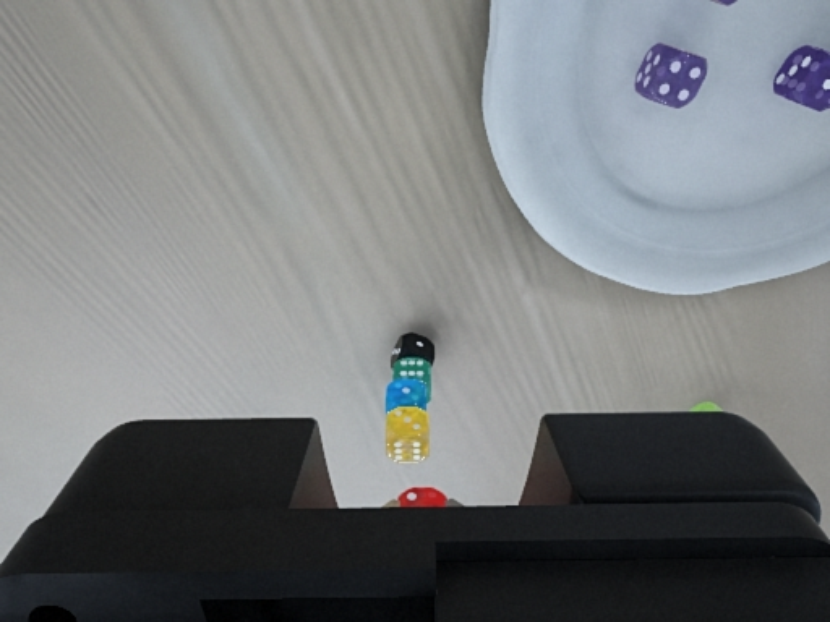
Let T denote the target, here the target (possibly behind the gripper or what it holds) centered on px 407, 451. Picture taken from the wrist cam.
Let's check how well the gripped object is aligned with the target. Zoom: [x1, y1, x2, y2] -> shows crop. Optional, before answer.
[320, 390, 490, 560]
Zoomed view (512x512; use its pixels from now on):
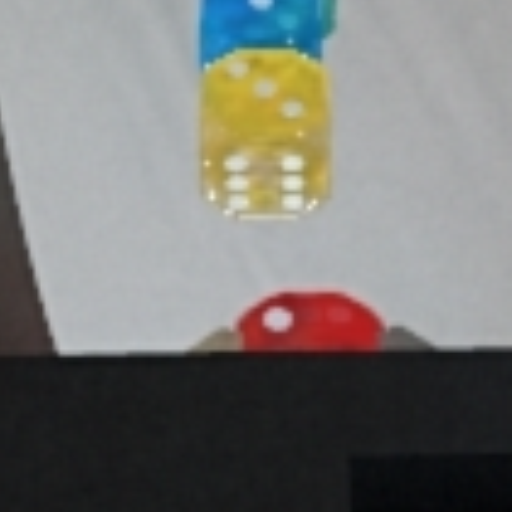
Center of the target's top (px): (265, 183)
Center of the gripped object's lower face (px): (308, 335)
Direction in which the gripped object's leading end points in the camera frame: [-0.01, -0.50, 0.86]
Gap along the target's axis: 19.2 mm
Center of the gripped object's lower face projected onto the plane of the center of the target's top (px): (306, 181)
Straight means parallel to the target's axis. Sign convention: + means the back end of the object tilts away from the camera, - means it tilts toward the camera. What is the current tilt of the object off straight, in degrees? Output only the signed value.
-4
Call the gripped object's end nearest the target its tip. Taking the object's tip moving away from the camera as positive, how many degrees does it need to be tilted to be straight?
-4°
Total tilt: 4 degrees
